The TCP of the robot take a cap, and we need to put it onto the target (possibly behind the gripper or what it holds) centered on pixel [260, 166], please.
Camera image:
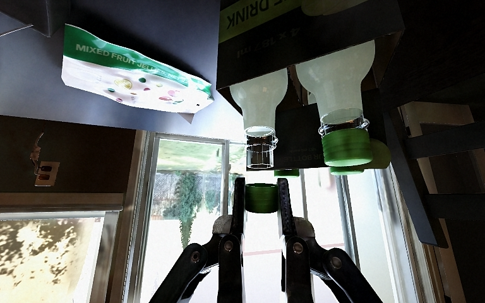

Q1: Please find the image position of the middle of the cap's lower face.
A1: (261,184)
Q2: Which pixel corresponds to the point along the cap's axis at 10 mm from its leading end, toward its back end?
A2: (261,198)
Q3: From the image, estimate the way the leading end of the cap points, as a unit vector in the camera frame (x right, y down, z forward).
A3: [0.00, -1.00, 0.06]
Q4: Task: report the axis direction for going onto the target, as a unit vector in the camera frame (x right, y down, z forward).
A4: [0.00, -0.97, 0.25]
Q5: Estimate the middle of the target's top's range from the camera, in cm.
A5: 13.5 cm
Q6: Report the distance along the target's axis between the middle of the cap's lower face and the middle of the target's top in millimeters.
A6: 13.6 mm
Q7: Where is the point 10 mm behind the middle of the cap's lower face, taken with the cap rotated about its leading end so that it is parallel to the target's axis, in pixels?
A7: (261,199)
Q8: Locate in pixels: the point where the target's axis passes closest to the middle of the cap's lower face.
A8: (260,184)
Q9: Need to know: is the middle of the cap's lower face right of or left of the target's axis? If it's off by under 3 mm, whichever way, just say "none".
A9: none
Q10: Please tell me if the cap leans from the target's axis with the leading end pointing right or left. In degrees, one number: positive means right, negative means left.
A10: 1
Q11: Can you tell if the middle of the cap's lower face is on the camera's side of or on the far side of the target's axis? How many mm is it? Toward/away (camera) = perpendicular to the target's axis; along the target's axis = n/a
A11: Unclear from this view: somewhere between 12.0 mm to the camera's side and 6.0 mm to the far side. I'd look again from closer, or from another side.
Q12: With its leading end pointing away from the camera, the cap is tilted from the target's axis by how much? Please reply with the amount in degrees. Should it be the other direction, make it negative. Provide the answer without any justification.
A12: -11
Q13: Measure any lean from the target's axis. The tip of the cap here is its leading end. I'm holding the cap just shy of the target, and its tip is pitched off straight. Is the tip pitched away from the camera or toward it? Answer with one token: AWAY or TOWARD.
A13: TOWARD
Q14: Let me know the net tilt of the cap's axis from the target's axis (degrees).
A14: 11
